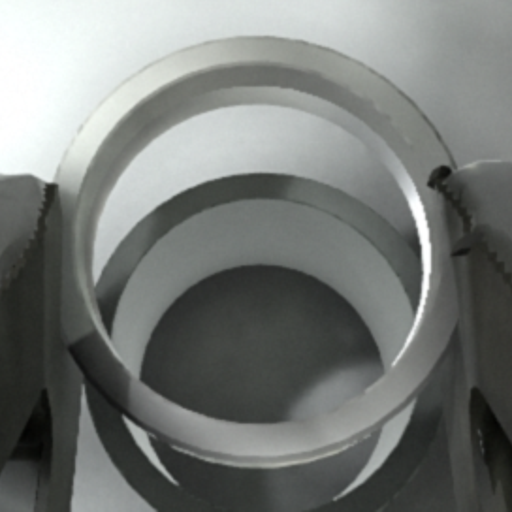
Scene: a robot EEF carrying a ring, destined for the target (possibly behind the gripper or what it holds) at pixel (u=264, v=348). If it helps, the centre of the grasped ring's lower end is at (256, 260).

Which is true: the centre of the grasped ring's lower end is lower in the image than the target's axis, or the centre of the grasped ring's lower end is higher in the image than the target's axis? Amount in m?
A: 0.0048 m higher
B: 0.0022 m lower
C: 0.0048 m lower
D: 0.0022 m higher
A
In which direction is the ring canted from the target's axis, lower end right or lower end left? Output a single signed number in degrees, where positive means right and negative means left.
0.6
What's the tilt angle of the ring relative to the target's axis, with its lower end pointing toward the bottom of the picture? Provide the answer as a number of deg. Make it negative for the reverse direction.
-1.3
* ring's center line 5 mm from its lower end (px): (255, 243)
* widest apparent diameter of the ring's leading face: 394 px
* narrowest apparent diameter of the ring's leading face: 387 px
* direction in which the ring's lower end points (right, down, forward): [0.07, 0.37, 0.92]
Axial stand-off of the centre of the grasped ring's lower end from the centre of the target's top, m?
Hard to tell from nearly end-on: roughly 0.0020 to 0.0130 m. A side view would help.
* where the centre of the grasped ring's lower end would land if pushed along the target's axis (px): (256, 280)
